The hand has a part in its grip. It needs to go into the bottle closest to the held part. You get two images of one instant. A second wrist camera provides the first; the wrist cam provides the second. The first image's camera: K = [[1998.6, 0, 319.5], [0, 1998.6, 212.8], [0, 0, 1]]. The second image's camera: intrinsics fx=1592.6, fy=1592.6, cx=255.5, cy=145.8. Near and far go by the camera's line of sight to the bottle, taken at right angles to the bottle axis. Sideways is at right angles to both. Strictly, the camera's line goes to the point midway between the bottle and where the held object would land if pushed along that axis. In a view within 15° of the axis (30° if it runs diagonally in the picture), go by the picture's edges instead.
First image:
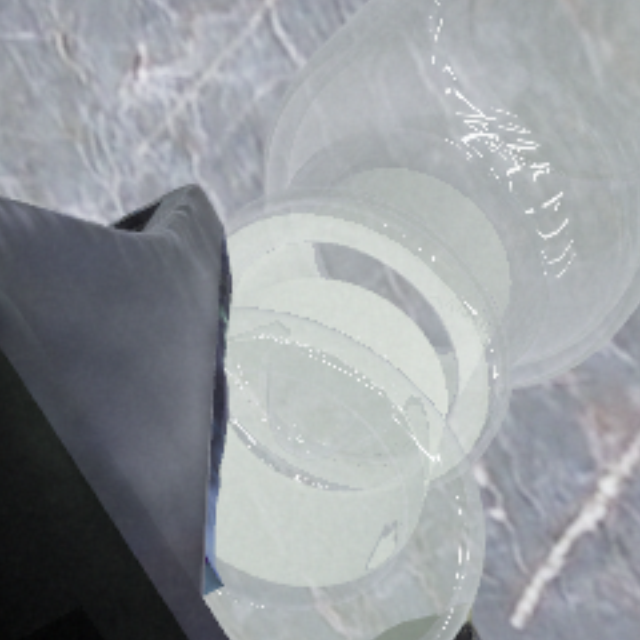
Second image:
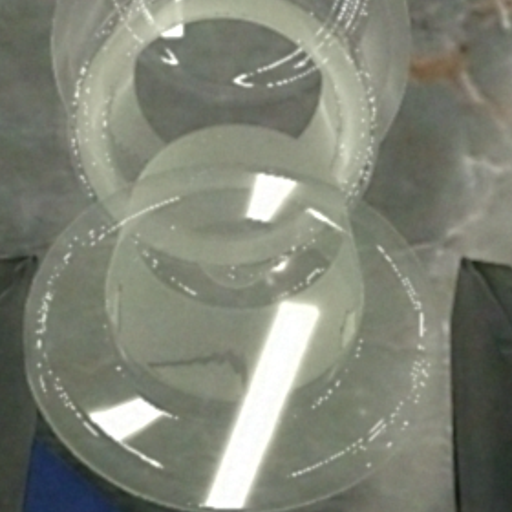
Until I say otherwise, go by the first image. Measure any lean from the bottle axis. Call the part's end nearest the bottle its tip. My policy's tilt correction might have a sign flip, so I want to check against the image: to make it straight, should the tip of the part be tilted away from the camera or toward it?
The tip should be tilted toward the camera.
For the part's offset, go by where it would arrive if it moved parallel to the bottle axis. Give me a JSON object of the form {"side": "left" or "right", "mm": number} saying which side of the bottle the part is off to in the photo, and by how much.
{"side": "right", "mm": 1.2}
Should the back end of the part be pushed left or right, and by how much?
Left, 4.6°
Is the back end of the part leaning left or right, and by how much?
Right, 4.6°
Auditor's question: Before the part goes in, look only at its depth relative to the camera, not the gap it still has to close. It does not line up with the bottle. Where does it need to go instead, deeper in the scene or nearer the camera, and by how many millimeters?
Deeper in the scene, 6.1 mm
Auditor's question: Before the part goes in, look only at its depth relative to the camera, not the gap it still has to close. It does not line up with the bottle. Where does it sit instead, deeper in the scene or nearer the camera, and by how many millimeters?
Nearer the camera, 6.1 mm
